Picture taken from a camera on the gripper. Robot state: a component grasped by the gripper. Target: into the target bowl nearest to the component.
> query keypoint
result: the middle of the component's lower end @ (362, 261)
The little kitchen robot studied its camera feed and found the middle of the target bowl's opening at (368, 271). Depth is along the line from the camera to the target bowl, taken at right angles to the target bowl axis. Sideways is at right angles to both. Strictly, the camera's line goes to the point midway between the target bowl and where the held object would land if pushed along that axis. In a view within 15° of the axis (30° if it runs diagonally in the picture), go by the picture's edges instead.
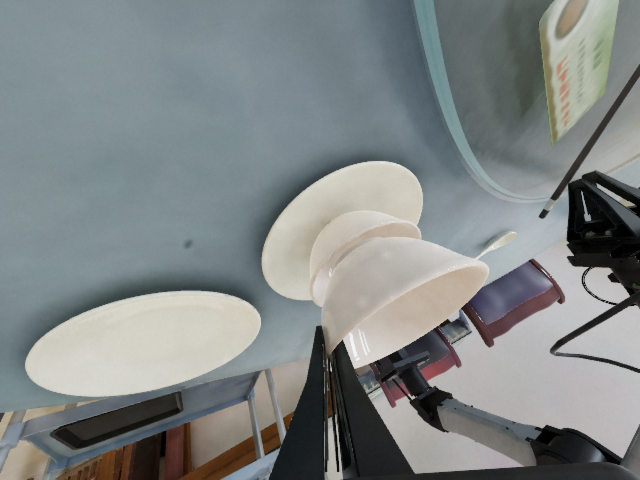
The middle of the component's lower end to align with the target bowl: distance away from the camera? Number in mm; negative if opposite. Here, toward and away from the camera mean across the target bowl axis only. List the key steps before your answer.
Leading end at (362, 261), target bowl at (368, 271)
Gap along the axis ≈ 5.0 mm
Pushed straight in, it lands at (358, 257)
Its miss has a component of 17.0 px toward the camera
Scale that way ≈ 0.58 px/mm
Offset = 17.0 / 0.58 = 29.3 mm
Answer: +29.3
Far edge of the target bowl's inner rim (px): (381, 289)
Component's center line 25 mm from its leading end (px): (380, 287)
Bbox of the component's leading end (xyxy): [332, 236, 390, 282]
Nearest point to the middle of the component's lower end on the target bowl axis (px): (371, 275)
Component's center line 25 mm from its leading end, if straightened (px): (380, 286)
